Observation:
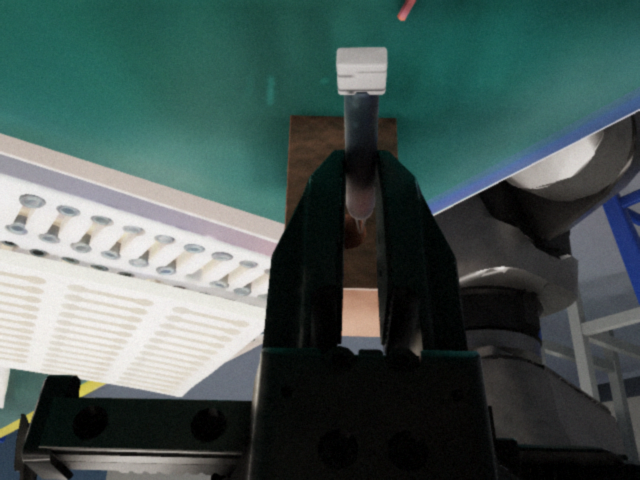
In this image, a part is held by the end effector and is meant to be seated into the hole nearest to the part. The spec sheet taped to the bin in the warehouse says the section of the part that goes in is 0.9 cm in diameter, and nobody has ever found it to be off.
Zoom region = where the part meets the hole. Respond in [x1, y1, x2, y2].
[300, 140, 450, 290]
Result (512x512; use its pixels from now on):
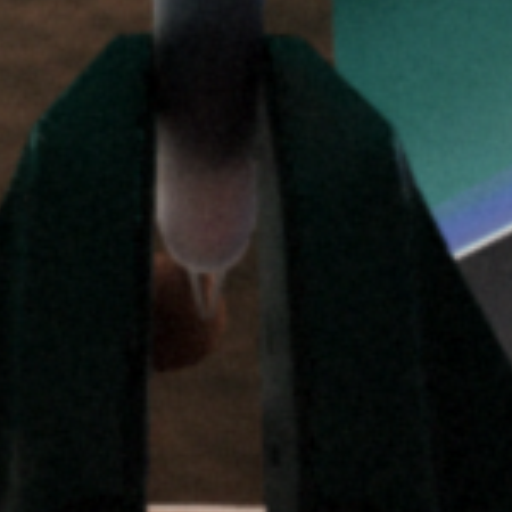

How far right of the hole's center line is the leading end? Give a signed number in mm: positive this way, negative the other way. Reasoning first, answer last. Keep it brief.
Leading end at (206, 314), hole at (159, 312)
Gap along the axis ≈ 5.8 mm
Pushed straight in, it lands at (201, 340)
Its miss has a component of 46.0 px right
Scale that way ≈ 9.43 px/mm
Offset = 46.0 / 9.43 = 4.9 mm
Answer: 4.9

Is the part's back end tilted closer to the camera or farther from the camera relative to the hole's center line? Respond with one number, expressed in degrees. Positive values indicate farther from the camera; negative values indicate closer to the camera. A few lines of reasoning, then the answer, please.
If it were straight, the part would be seen about 28° from end-on
It's seen about 19° from end-on
Its back end leans 28 - 19 = 9° closer to the camera, so its leading end points farther from the camera
Answer: -9

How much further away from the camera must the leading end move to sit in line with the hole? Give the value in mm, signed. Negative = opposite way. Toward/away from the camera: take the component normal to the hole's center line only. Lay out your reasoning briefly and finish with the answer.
Leading end at (206, 314), hole at (159, 312)
Gap along the axis ≈ 5.8 mm
Pushed straight in, it lands at (201, 340)
Its miss has a component of 21.7 px closer to the camera
Scale that way ≈ 8.35 px/mm
Offset = 21.7 / 8.35 = 2.6 mm
Answer: 2.6

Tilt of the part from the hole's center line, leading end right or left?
right

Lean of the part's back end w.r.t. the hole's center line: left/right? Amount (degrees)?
3° left
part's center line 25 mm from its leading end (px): (206, 225)
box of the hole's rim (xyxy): [92, 253, 226, 372]
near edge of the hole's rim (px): (150, 371)
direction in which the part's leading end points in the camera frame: [0.06, 0.32, 0.95]
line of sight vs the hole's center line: 28°
